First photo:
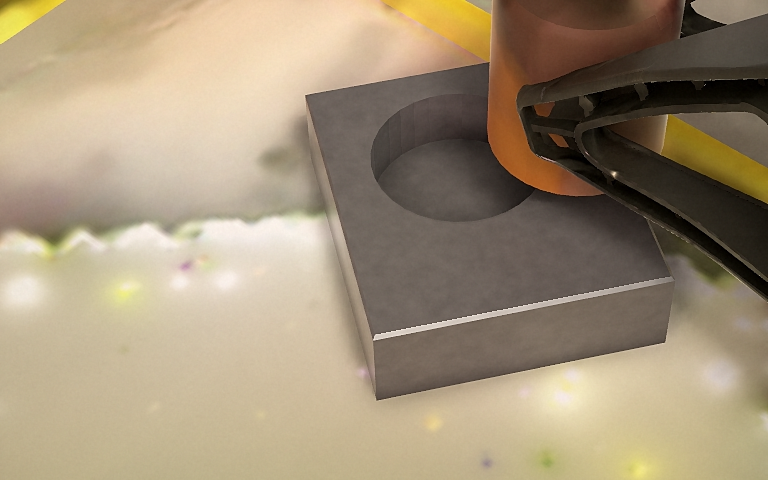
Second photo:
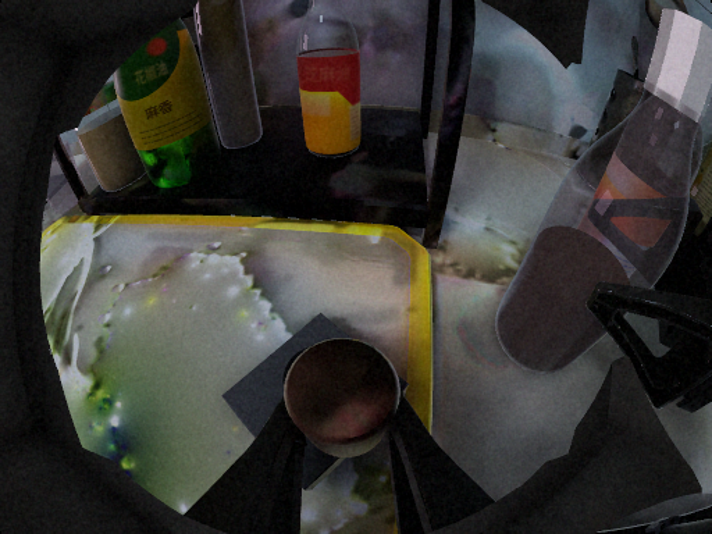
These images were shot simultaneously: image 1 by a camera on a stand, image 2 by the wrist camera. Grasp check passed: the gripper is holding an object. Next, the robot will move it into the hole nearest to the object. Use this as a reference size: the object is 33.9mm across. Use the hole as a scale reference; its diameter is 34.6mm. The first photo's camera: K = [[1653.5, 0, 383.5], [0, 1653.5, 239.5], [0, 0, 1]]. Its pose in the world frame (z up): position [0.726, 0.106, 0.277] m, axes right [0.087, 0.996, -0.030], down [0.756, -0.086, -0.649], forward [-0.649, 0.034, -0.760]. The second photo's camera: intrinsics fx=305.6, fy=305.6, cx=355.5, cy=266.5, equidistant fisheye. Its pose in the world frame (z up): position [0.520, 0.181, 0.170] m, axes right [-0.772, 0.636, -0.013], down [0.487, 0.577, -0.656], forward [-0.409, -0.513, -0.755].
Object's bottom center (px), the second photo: [345, 416]
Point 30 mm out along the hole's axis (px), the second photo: [311, 350]
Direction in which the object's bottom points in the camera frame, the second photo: [0.00, 0.66, 0.75]
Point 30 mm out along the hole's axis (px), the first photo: [459, 43]
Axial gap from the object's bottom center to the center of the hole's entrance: 0.7 cm
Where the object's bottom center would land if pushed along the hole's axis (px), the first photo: [573, 157]
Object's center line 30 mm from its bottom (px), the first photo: [586, 13]
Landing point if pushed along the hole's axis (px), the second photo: [346, 420]
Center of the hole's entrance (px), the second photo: [320, 378]
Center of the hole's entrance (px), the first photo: [458, 155]
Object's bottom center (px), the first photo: [575, 131]
